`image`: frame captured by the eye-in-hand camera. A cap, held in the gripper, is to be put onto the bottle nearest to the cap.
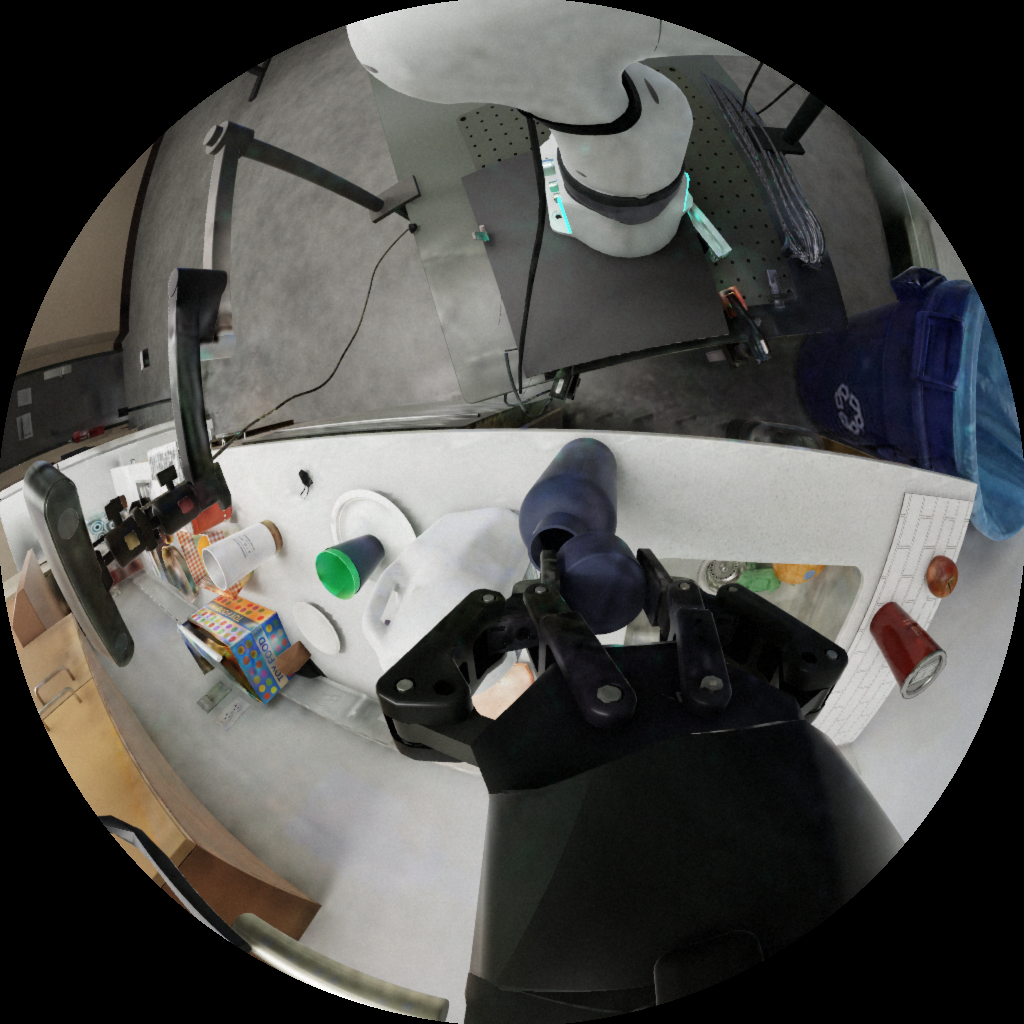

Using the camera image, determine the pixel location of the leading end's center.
(593, 569)

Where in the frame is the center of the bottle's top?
(556, 552)

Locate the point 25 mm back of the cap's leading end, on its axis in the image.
(601, 594)

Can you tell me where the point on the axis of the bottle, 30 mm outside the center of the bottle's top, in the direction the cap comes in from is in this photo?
(547, 578)

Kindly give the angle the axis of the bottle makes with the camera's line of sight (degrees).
29 degrees

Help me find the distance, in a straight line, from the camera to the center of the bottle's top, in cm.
21.6 cm

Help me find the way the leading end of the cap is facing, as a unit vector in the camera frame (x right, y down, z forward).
[0.06, -0.29, 0.96]

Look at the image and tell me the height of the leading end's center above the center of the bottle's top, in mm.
33 mm

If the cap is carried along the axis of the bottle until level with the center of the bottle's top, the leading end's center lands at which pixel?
(597, 541)

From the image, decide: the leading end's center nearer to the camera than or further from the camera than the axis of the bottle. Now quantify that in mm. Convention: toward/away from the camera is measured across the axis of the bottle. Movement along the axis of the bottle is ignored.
Nearer, 14 mm

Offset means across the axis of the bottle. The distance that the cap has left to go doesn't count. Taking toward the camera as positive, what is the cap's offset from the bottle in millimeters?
14 mm

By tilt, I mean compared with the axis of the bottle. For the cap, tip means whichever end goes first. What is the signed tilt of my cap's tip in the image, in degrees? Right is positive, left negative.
-12°

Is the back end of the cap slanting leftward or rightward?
It slants rightward.

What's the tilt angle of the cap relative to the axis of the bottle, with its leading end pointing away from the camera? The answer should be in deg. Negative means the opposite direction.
7

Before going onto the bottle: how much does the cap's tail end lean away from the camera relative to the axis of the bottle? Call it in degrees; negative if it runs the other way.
-7
